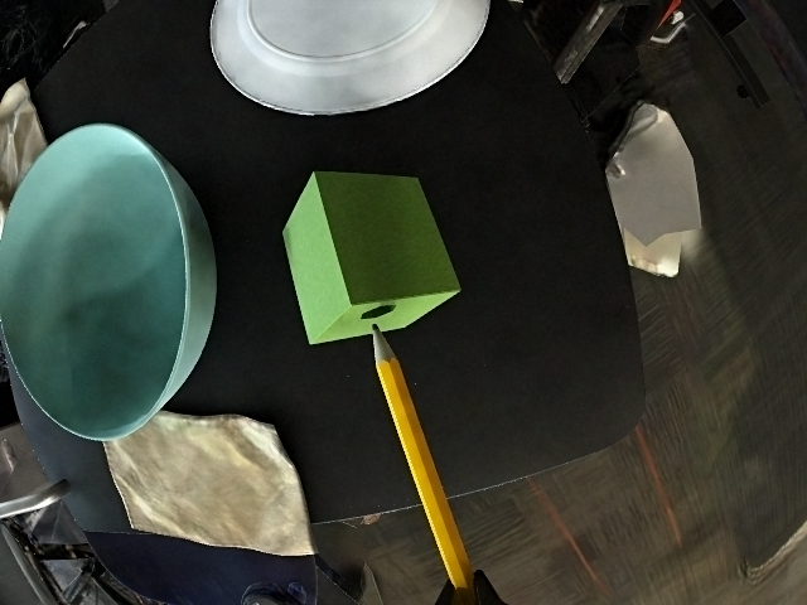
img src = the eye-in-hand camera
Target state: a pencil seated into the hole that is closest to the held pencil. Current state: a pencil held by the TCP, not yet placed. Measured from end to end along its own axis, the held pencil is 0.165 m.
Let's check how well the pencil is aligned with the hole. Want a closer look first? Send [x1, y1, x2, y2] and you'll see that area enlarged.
[290, 280, 420, 410]
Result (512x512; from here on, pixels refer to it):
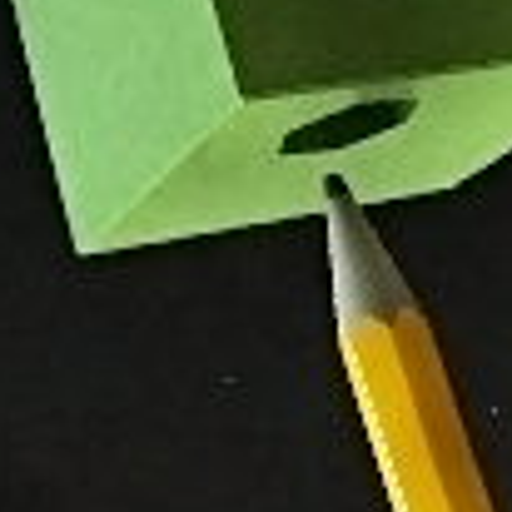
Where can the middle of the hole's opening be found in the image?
(348, 127)
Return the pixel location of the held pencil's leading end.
(331, 174)
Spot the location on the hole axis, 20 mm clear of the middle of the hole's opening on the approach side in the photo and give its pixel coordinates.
(416, 340)
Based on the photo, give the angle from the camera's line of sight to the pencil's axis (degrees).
71.8
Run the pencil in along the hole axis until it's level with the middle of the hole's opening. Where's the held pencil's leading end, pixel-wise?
(317, 130)
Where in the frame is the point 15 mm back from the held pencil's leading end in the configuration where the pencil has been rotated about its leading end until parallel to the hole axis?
(382, 337)
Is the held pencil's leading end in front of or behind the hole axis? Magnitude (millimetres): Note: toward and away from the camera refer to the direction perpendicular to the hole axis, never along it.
2.5 mm in front
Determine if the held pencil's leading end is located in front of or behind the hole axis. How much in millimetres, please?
2.5 mm in front
